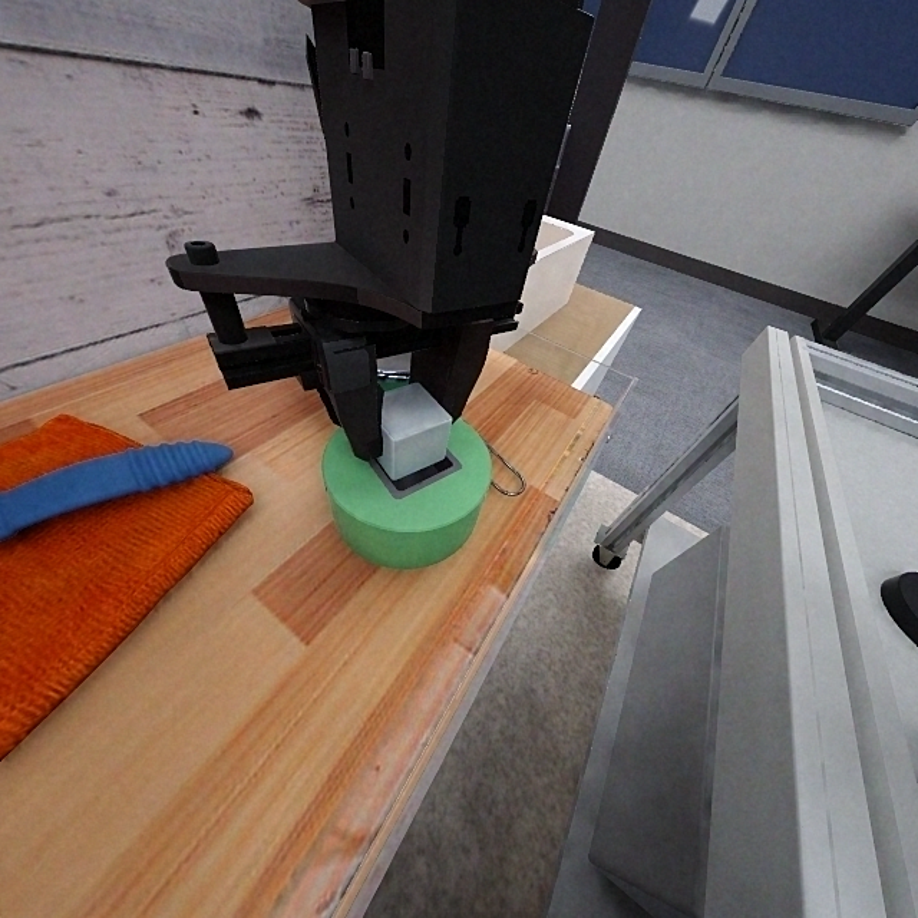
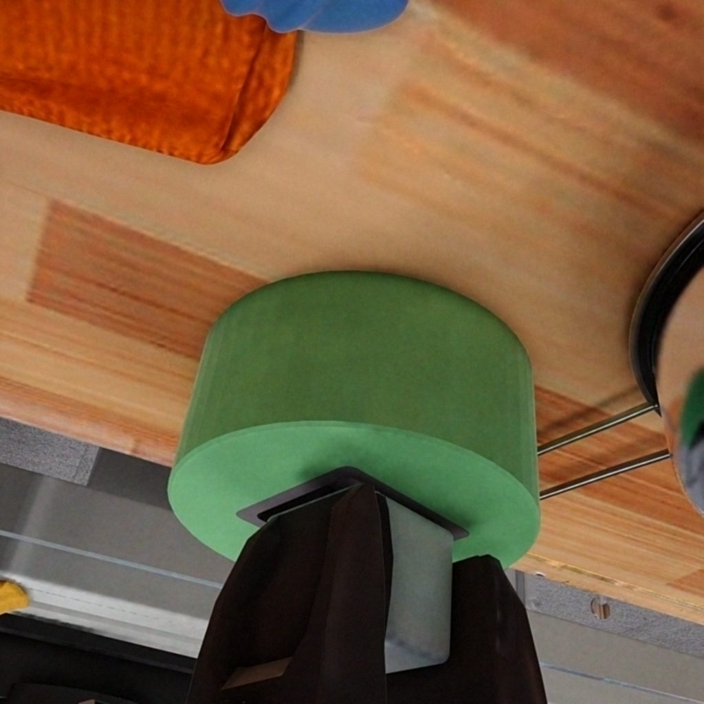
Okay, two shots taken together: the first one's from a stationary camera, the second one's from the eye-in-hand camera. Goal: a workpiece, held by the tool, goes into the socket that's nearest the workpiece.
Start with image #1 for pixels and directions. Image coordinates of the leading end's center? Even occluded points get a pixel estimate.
(404, 450)

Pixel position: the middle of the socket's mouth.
(410, 456)

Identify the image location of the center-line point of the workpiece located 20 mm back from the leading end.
(407, 414)

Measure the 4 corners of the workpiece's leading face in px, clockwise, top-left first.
(362, 441), (414, 422), (446, 459), (392, 483)

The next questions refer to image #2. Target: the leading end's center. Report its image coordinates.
(360, 522)

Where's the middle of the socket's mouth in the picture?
(351, 524)

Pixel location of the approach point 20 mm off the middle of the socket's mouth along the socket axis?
(340, 632)

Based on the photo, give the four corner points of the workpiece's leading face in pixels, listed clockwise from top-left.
(264, 514), (360, 478), (456, 531), (359, 559)

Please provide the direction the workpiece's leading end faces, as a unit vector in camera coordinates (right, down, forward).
[0.09, -0.80, 0.59]

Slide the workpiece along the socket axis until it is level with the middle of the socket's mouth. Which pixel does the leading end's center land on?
(360, 517)

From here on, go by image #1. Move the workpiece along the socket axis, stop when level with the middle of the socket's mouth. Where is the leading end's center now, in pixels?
(404, 452)

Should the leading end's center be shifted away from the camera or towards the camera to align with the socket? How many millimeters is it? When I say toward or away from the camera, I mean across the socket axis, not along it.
Towards, 2.3 mm

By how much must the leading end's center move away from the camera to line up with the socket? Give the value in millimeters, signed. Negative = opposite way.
-2.3

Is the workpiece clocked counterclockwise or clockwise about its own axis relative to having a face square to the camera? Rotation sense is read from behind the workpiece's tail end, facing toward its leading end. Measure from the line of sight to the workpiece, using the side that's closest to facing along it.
Counterclockwise

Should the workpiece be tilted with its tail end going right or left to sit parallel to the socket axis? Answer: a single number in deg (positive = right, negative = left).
-1

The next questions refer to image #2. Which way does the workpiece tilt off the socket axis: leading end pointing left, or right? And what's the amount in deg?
0°

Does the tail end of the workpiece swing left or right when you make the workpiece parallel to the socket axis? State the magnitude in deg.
0°
